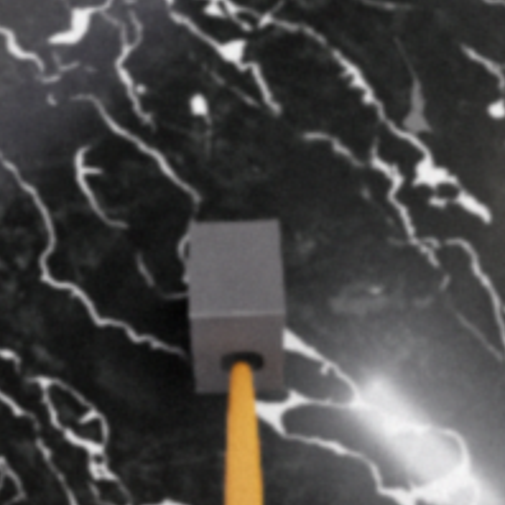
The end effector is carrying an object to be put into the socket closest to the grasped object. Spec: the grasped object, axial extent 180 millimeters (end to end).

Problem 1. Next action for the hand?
Swing the object's rear end 3° towards the camera, pivoting on its leading end. Move the object 1.5 mm away from the camera. Then slide it straight in.
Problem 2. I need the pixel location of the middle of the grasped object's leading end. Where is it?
(240, 362)
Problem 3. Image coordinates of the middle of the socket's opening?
(242, 362)
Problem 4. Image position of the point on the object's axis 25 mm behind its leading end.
(243, 469)
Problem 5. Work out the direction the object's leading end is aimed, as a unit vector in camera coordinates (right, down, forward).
[-0.01, -0.79, 0.62]
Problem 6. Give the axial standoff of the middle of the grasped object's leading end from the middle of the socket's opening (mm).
0.9 mm
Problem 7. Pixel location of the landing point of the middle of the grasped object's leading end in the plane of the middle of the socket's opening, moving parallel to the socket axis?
(240, 359)
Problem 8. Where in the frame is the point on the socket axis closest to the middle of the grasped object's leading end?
(242, 366)
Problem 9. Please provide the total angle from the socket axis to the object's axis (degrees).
4°
